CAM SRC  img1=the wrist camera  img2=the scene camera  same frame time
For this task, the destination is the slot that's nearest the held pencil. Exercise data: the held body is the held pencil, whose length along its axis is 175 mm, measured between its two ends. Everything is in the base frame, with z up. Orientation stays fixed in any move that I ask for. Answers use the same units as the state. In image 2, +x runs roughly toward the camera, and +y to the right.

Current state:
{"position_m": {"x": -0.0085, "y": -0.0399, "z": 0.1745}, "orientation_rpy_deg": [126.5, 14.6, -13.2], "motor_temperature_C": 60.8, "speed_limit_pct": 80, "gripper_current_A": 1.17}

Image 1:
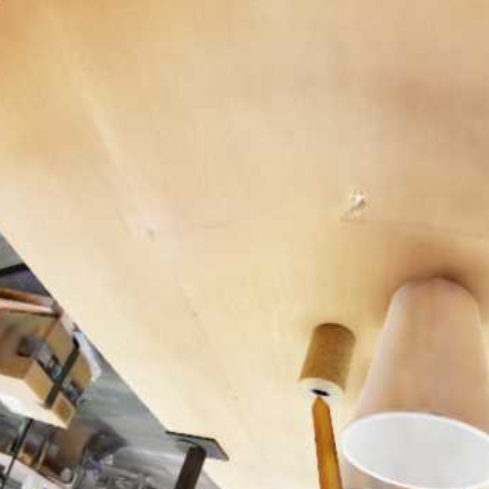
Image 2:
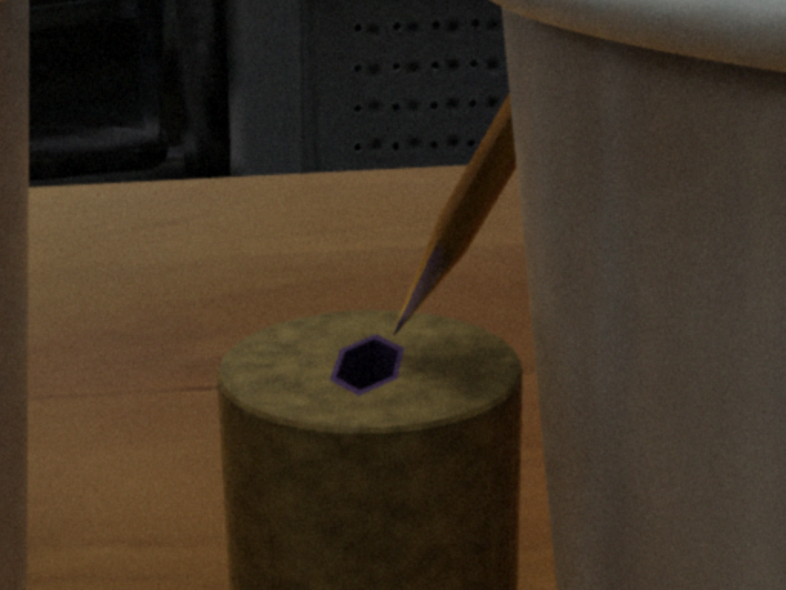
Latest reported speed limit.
80%

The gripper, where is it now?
{"x": -0.0085, "y": -0.0399, "z": 0.1745}

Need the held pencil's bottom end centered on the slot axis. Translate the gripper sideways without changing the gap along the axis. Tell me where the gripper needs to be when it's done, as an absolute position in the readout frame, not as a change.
{"x": -0.0084, "y": -0.0430, "z": 0.1745}

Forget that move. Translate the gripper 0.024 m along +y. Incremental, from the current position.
{"x": 0.0000, "y": 0.0240, "z": 0.0000}
